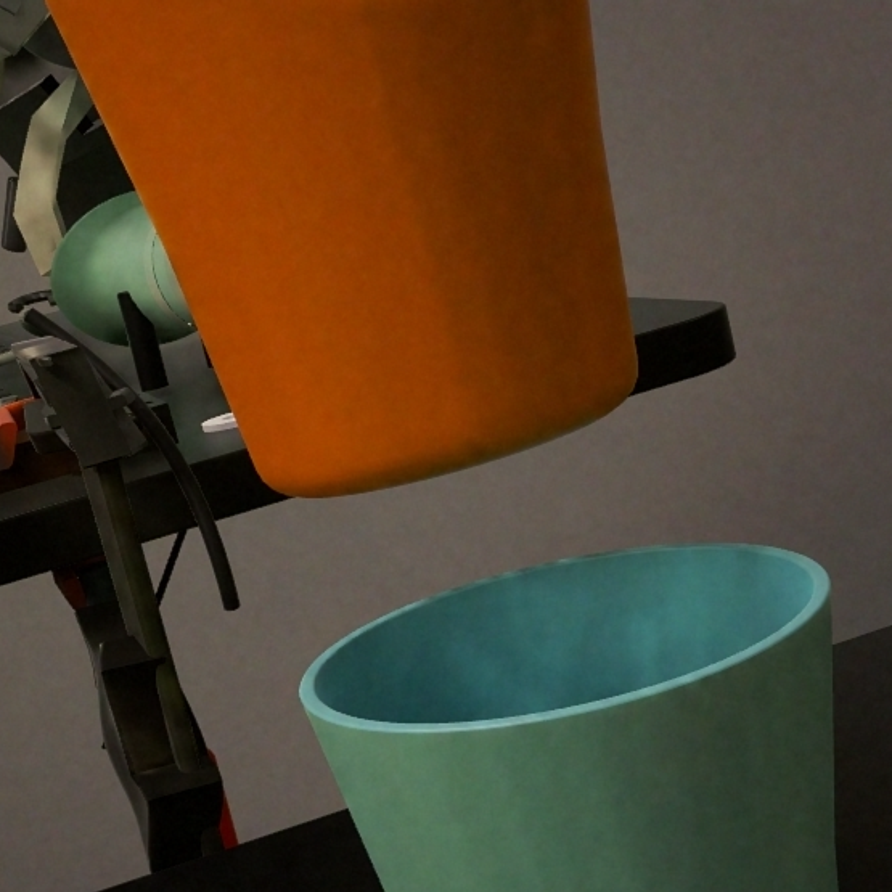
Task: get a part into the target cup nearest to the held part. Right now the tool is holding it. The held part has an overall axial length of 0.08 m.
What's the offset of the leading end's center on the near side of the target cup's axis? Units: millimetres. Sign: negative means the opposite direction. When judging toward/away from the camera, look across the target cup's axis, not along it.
-20.3
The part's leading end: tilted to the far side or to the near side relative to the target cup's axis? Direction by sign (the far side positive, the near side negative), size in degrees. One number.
-2
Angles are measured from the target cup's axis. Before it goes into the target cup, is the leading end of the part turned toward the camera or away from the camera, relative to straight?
toward
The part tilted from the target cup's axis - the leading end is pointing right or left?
right
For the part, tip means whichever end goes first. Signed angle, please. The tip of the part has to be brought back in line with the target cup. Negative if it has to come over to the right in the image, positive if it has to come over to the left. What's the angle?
3°
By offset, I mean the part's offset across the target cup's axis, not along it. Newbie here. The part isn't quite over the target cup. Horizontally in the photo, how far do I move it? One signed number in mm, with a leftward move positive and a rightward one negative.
-9.6 mm
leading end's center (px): [455, 446]
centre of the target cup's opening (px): [561, 626]
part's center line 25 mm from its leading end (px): [410, 287]
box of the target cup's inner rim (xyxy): [315, 547, 813, 721]
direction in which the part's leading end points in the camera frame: [0.26, 0.94, 0.24]
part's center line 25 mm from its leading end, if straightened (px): [419, 285]
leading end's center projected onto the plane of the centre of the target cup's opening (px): [491, 605]
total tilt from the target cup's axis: 4 deg
